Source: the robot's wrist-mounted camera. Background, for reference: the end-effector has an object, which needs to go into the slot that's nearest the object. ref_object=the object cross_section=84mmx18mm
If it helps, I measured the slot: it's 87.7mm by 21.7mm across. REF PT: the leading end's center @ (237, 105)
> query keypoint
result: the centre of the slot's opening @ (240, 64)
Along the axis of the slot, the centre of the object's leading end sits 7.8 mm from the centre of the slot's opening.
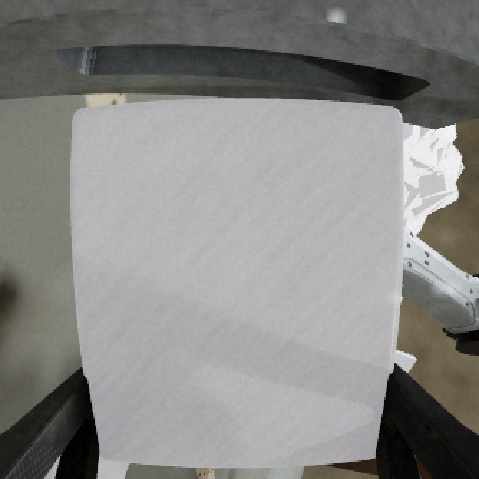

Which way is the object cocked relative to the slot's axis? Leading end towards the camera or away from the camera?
away
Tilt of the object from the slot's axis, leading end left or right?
left
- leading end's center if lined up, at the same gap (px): (237, 95)
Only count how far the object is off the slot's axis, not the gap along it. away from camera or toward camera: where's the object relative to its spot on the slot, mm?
away from camera, 10.2 mm
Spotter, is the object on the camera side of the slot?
No
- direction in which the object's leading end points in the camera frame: [0.00, -0.99, -0.12]
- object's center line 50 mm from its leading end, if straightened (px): (220, 294)
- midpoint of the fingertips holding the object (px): (237, 383)
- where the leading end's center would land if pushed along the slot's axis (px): (239, 77)
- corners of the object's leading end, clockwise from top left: (71, 106), (402, 105), (379, 120), (95, 121)
